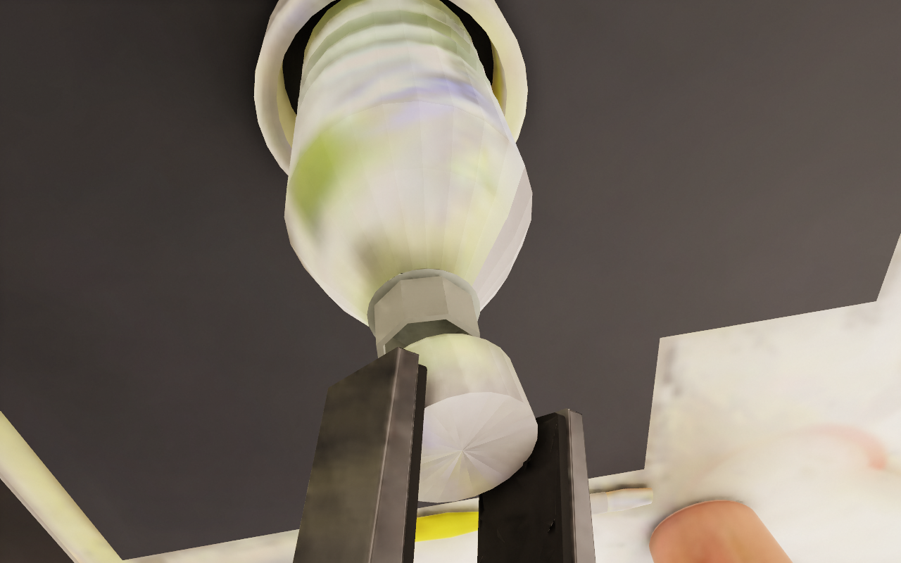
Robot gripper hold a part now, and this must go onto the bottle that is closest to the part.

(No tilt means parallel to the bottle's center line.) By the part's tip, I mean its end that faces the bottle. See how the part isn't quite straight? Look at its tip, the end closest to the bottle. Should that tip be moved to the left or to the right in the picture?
Right
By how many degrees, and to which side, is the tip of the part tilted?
8.0° to the left
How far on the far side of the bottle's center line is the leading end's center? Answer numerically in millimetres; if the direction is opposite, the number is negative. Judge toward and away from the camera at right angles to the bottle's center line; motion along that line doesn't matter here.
-5.3
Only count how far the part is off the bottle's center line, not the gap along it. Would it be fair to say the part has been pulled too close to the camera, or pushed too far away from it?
pulled
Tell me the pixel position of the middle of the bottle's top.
[428, 354]
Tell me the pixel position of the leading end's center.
[439, 385]
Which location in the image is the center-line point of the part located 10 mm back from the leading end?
[452, 423]
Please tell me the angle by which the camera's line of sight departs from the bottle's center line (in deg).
44.7
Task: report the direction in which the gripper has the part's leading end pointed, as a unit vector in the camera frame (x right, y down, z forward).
[-0.25, -0.57, 0.78]
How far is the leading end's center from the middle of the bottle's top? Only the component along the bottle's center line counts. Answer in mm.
14.1 mm
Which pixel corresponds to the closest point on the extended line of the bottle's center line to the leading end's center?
[435, 404]
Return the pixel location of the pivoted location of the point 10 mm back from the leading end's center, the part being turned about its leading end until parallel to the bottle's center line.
[445, 426]
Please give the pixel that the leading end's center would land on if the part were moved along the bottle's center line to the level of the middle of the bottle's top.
[432, 335]
